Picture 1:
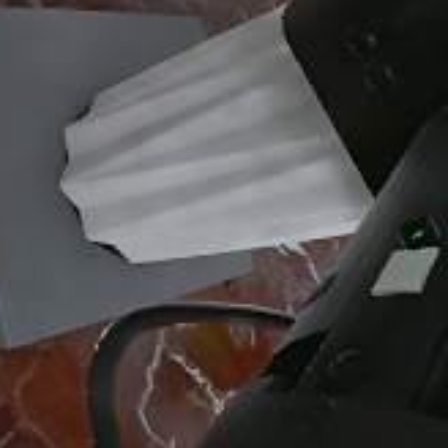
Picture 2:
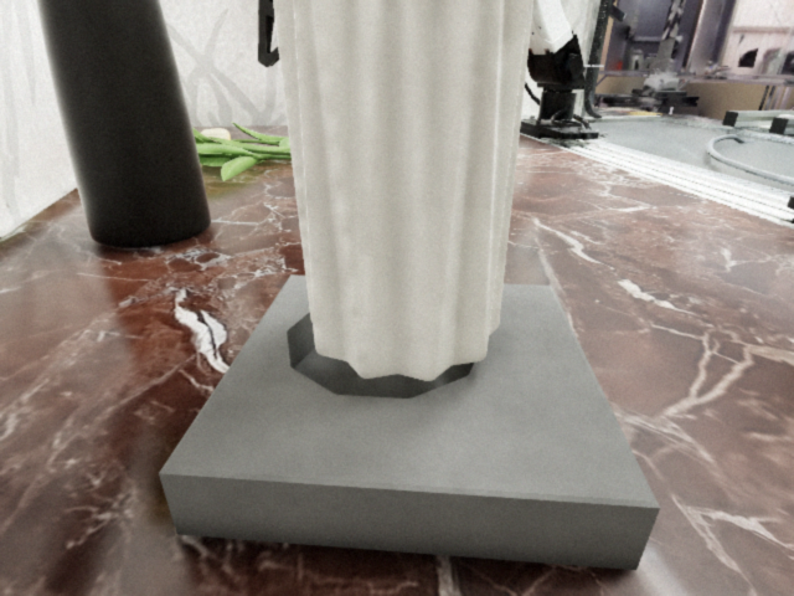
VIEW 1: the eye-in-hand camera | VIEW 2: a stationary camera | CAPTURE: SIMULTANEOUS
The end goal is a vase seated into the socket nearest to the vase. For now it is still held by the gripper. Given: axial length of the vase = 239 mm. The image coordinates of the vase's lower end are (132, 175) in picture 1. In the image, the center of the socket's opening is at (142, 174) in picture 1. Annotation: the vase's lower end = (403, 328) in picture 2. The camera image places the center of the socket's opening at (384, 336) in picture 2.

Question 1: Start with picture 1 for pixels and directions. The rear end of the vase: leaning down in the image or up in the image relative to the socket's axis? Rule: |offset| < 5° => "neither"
neither

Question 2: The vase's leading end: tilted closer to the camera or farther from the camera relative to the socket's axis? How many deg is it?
closer, 1°

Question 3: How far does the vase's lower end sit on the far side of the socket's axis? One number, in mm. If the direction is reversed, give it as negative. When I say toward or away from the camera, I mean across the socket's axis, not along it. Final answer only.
-8.6

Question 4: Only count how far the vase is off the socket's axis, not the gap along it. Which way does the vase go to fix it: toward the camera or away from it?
Away from the camera, 8.6 mm.

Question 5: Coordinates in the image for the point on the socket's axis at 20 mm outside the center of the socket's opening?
(166, 167)

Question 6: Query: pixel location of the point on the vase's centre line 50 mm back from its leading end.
(200, 154)

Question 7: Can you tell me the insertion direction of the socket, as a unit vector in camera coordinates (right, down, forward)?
[-0.76, 0.24, 0.60]

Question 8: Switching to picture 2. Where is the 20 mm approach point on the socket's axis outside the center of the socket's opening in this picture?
(384, 296)

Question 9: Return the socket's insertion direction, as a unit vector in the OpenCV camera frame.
[-0.01, 0.89, 0.46]

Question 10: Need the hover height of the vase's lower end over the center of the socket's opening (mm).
4.5 mm

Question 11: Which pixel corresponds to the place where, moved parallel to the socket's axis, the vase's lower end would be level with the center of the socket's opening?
(403, 336)

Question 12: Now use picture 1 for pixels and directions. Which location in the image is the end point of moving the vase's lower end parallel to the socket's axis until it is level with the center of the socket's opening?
(127, 177)
